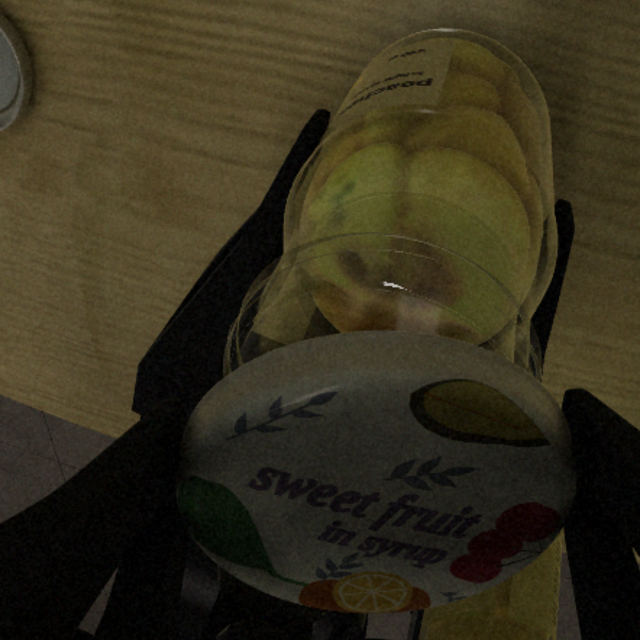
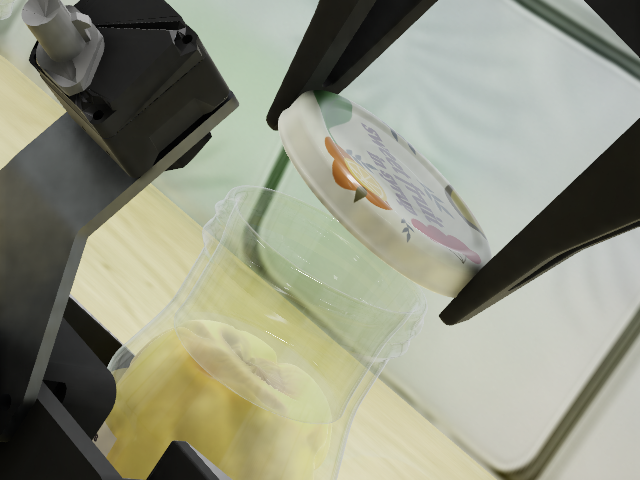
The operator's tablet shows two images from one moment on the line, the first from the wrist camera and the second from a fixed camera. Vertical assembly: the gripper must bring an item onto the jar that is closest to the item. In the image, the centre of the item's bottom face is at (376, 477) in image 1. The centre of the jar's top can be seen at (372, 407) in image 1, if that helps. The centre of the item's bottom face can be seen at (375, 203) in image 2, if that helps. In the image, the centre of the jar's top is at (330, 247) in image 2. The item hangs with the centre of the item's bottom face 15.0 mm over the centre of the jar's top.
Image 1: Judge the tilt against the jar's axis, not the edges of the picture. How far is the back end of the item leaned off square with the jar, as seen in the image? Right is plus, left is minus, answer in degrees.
11.5°
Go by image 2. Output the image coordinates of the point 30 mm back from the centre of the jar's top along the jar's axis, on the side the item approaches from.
(396, 139)
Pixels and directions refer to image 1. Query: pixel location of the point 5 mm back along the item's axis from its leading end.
(376, 502)
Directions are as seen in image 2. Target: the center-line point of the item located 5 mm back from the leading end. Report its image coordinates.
(390, 188)
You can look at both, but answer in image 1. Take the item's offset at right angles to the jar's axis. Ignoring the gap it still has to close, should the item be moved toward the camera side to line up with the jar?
No
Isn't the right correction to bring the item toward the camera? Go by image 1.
No
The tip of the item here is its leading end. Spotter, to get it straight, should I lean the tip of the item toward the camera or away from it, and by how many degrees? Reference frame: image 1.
Toward the camera, 2.9°
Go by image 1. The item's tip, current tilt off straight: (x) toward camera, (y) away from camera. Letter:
y
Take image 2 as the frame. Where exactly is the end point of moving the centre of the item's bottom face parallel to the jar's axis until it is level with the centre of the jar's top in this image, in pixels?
(342, 256)
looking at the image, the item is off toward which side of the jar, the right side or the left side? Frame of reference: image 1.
the right side
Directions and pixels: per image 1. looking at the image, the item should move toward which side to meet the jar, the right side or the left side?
the left side
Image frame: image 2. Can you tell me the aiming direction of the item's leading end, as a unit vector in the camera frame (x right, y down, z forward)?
[-0.65, 0.68, 0.33]
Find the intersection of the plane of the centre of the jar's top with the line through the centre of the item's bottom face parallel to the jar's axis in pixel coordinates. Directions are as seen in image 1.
(394, 408)
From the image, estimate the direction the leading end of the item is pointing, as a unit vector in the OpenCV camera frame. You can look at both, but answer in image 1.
[0.05, -0.44, 0.90]
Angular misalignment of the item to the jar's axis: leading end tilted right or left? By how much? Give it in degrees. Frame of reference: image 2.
left, 11.6°
